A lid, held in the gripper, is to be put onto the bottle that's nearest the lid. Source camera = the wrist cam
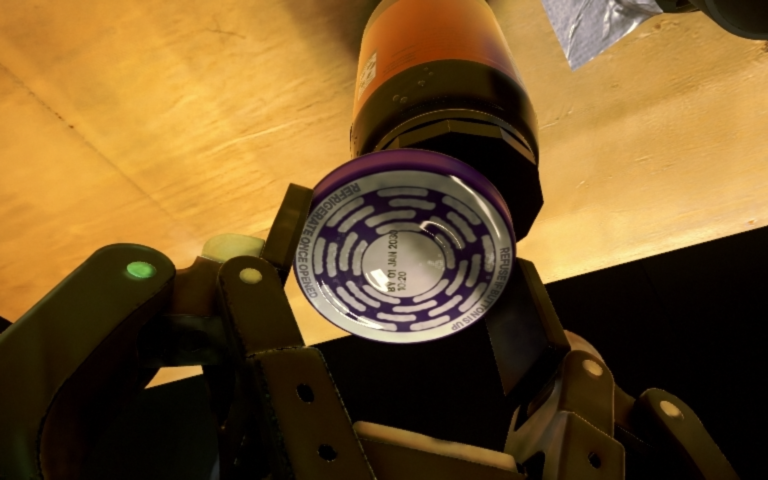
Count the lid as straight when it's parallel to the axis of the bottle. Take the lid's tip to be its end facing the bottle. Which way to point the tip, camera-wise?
Toward the camera.
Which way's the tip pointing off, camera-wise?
Away from the camera.
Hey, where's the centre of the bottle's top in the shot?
[451, 210]
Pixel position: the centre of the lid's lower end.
[402, 249]
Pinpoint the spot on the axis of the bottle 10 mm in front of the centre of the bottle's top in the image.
[454, 231]
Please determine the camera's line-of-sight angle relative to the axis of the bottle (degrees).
42 degrees
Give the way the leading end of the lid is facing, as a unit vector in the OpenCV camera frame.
[0.01, -0.57, 0.82]
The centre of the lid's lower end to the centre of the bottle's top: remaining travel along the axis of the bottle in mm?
17.1 mm
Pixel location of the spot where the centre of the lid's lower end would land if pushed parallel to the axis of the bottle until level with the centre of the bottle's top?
[401, 212]
